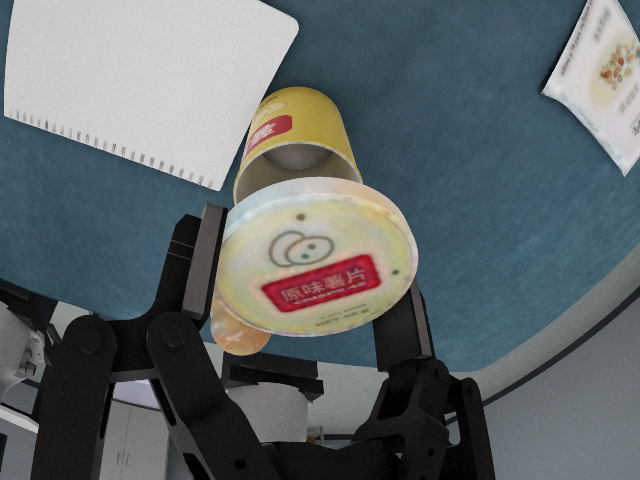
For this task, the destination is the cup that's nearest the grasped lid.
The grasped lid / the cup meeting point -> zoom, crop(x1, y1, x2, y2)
crop(140, 0, 500, 360)
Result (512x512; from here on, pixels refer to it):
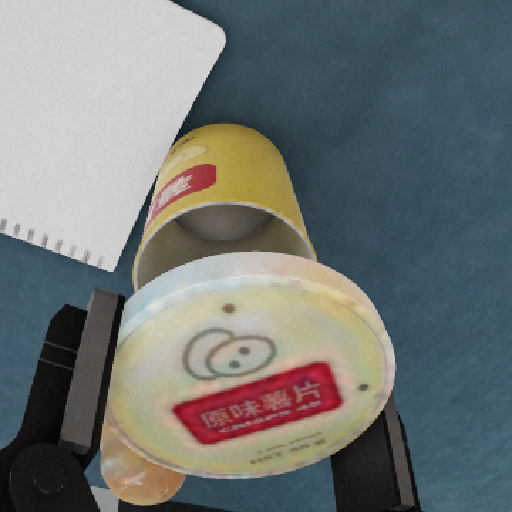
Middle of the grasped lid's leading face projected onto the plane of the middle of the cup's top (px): (237, 248)
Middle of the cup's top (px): (225, 283)
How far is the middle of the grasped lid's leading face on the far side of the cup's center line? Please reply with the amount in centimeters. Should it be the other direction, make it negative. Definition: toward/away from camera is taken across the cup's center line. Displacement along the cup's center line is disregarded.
-1.49
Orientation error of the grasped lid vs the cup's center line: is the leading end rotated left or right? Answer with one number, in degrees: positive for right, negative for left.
-2
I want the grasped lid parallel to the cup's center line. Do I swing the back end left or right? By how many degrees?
2° left
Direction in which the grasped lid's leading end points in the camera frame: [-0.10, -0.68, 0.73]
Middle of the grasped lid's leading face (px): (245, 374)
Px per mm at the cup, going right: 2.8
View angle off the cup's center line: 37°
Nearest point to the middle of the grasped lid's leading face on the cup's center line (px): (230, 412)
